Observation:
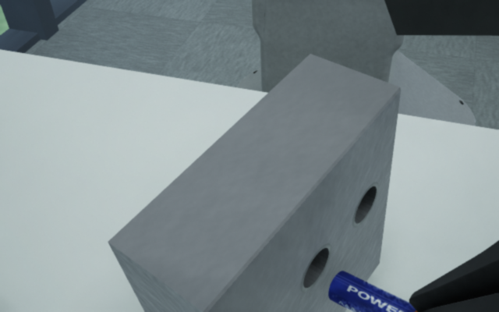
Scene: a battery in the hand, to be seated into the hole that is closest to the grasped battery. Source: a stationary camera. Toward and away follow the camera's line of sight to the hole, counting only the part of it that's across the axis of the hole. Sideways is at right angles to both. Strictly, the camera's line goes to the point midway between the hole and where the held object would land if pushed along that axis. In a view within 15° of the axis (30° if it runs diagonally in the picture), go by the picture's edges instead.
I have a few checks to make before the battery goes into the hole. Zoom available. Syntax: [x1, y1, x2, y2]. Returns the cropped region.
[270, 172, 410, 312]
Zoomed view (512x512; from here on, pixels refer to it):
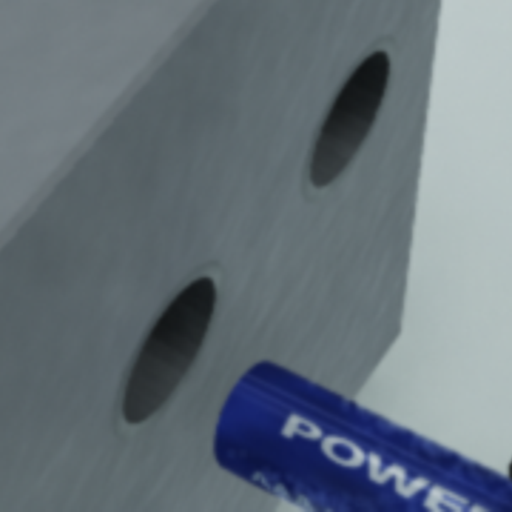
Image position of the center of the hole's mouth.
(170, 350)
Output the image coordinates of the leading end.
(240, 411)
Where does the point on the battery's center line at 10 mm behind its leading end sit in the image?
(336, 460)
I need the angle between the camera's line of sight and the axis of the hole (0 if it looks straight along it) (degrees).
72
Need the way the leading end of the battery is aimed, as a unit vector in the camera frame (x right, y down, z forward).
[-0.73, -0.27, 0.63]
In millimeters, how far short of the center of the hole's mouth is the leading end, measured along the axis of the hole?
7.3 mm
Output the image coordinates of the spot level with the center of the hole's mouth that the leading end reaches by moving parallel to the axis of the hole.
(172, 369)
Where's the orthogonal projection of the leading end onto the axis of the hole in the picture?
(239, 392)
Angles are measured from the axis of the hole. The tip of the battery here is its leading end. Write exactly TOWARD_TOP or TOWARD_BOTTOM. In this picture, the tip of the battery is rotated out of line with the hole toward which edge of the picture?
TOWARD_BOTTOM
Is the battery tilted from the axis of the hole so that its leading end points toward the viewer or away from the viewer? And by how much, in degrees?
11° away
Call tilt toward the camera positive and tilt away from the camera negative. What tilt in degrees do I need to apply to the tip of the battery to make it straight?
+11°
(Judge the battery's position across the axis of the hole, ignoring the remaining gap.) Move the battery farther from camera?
No
